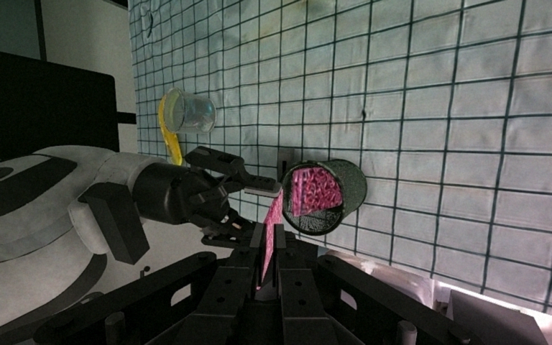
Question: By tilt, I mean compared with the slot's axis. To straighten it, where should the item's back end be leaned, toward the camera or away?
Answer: It should be leaned toward the camera.
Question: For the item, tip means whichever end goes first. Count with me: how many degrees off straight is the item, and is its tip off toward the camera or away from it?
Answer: 15 degrees, toward the camera.
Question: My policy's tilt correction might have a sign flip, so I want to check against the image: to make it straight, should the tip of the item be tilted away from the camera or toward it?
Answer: The tip should be tilted away from the camera.
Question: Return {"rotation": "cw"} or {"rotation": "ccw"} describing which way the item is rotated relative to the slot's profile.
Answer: {"rotation": "cw"}
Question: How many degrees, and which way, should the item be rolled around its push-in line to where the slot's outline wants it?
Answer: 3° counterclockwise.
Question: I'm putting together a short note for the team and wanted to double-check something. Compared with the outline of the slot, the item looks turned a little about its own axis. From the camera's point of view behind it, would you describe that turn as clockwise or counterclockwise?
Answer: Clockwise
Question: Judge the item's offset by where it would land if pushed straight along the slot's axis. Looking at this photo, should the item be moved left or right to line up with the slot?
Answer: It should be moved right.
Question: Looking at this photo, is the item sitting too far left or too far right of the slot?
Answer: It's sitting too far left.
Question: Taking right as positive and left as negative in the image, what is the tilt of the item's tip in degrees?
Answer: 11°
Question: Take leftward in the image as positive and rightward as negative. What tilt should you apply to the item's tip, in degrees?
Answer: 11°
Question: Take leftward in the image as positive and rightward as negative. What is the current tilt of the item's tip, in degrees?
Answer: -11°
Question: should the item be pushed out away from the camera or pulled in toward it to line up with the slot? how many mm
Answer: pulled in toward the camera, 11.9 mm
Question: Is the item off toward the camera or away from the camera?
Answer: away from the camera
